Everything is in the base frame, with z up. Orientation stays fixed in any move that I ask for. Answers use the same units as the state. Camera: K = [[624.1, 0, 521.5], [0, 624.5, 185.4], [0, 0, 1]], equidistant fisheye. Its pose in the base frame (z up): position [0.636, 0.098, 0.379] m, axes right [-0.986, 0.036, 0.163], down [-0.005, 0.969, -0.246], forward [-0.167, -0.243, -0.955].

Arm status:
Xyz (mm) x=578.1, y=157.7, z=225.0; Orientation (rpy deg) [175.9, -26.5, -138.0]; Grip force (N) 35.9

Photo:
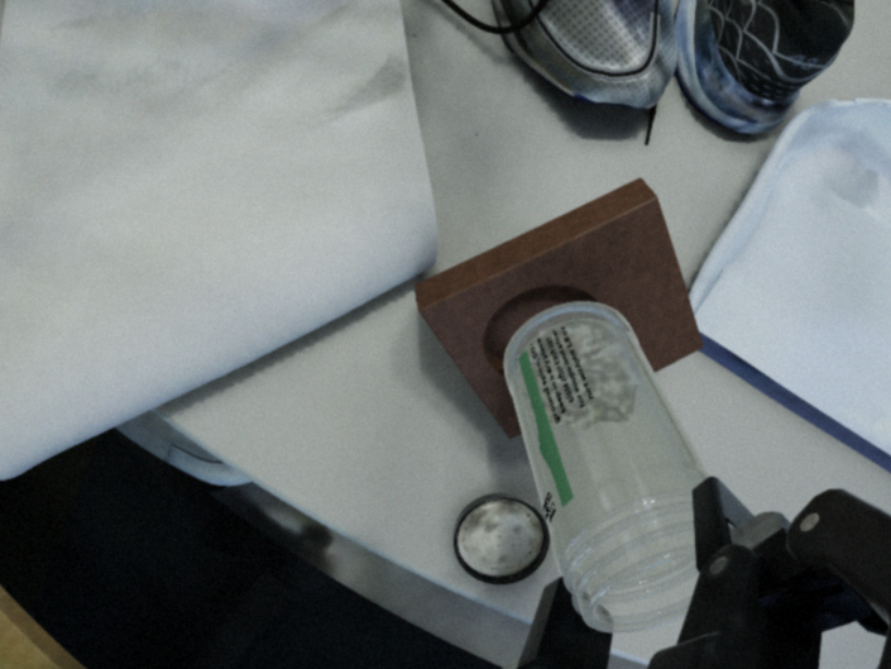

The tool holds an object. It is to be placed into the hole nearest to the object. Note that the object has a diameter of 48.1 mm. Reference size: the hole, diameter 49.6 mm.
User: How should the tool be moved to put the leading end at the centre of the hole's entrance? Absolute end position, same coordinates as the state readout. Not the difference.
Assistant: x=582.0, y=151.2, z=202.8
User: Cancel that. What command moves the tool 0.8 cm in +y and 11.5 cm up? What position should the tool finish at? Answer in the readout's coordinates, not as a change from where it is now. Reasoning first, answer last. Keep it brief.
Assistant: Now at x=578.1, y=157.7, z=225.0
Move by x=0.0, y=8.0, z=115.0
x: 578.1 + 0.0 = 578.1
y: 157.7 + 8.0 = 165.7
z: 225.0 + 115.0 = 340.0
Answer: x=578.1, y=165.7, z=340.0
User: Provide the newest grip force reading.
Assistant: 35.9 N
